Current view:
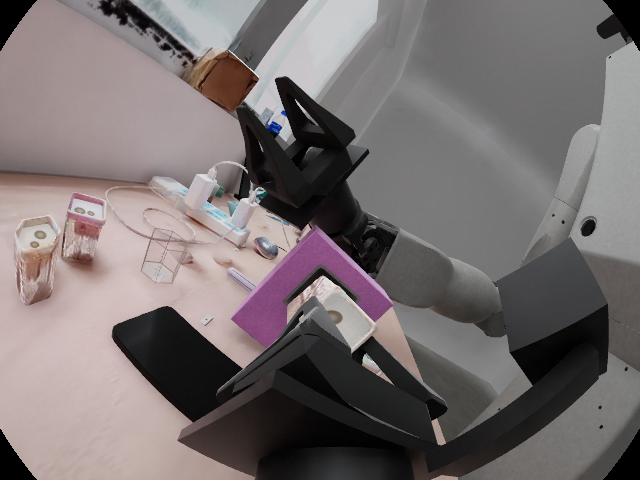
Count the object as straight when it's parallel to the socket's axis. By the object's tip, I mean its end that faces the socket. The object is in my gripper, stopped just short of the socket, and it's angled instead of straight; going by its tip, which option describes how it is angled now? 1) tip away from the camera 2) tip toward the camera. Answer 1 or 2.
1

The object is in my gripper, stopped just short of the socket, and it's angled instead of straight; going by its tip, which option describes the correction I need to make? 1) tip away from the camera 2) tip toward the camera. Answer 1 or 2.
2

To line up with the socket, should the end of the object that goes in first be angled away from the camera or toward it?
toward

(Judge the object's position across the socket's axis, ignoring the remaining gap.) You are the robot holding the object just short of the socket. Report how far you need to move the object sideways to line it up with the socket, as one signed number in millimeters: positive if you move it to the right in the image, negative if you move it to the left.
+1.5 mm

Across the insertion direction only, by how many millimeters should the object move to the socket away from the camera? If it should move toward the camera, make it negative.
+7.4 mm

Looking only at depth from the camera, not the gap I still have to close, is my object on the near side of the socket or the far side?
It's on the near side.

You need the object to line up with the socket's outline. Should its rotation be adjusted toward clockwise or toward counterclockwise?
It should be adjusted toward counterclockwise.

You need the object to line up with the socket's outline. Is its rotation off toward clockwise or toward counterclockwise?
It's off toward clockwise.

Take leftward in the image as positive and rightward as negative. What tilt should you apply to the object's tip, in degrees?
-9.7°

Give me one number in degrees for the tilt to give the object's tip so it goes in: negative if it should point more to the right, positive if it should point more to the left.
-9.7°
